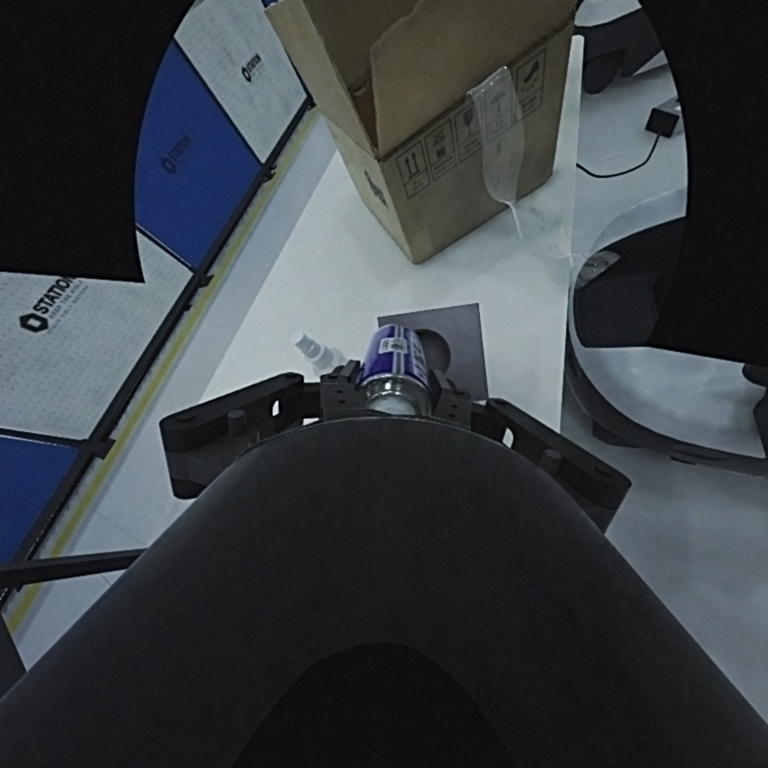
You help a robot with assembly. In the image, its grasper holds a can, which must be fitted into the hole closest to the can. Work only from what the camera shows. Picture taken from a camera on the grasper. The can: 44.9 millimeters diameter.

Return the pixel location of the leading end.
[394, 350]
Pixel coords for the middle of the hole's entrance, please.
[422, 357]
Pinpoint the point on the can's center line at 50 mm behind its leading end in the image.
[393, 377]
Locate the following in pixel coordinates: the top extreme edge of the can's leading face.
[394, 323]
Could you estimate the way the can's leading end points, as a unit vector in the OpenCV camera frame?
[0.06, -0.48, 0.87]
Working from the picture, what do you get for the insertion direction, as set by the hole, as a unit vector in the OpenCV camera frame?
[0.04, -0.06, 1.00]
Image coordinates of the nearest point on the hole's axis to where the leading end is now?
[424, 356]
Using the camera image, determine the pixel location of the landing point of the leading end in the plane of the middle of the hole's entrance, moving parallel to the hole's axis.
[394, 351]
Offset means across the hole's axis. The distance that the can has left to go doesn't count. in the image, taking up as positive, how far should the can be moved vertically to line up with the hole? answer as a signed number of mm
-5.6 mm
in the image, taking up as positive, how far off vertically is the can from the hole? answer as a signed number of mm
+5.6 mm
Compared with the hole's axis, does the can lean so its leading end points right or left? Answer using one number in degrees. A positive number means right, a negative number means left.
+1.2
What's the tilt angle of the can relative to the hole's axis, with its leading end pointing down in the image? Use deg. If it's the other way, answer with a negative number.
-25.3
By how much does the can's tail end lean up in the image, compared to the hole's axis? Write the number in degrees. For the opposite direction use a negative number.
-25.3
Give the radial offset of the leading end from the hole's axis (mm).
24.8 mm
